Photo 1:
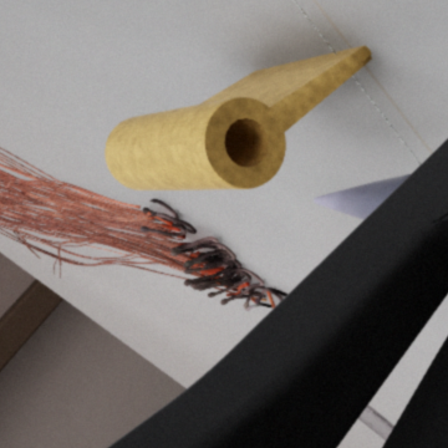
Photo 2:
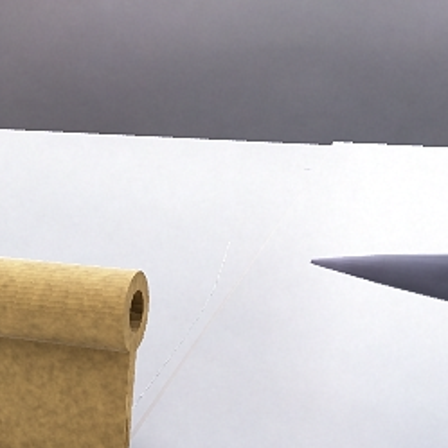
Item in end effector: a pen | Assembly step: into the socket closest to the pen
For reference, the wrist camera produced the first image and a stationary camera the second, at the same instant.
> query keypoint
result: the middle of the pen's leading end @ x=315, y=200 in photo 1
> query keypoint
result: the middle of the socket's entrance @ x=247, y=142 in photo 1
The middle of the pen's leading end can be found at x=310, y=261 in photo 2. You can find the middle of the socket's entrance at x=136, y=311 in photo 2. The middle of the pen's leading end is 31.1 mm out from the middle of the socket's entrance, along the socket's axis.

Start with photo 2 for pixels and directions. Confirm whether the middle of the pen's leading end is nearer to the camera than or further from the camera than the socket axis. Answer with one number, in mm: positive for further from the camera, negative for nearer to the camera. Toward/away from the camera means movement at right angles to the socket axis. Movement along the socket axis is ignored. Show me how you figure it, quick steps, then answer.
Photo 2: leading end at x=310, y=261, socket at x=136, y=311
Photo 1: leading end at x=315, y=200, socket at x=247, y=142
Let g be the gap along the axis, d the offset away from photo 2's camera, and s the offset downward in photo 2
s ≈ -12.0 mm
In photo 2 it looks 28.3 mm out along the axis: 0.95 g + 0.3 d + 0.01 s = 28.3
In photo 1 it looks 8.3 mm across the axis (down is positive): -0.93 d - 0.37 s = 8.3
Solving: g = 31.2 mm, d = -4.2 mm
=> -4.2

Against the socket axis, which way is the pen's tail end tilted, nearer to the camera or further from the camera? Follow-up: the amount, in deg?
2° nearer

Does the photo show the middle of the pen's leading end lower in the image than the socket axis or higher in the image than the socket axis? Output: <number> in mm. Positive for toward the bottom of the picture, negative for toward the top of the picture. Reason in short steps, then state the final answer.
Leading end at x=310, y=261, socket at x=136, y=311
Gap along the axis ≈ 31.1 mm
Pushed straight in, it lands at x=136, y=246
Its miss has a component of 65.3 px toward the top of the picture
Scale that way ≈ 5.46 px/mm
Offset = 65.3 / 5.46 = 12.0 mm
=> -12.0
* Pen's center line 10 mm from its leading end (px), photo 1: x=368, y=202
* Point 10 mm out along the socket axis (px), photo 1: x=280, y=139
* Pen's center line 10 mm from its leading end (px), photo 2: x=371, y=268
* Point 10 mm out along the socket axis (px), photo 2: x=188, y=317
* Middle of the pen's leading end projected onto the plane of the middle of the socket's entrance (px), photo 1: x=200, y=199
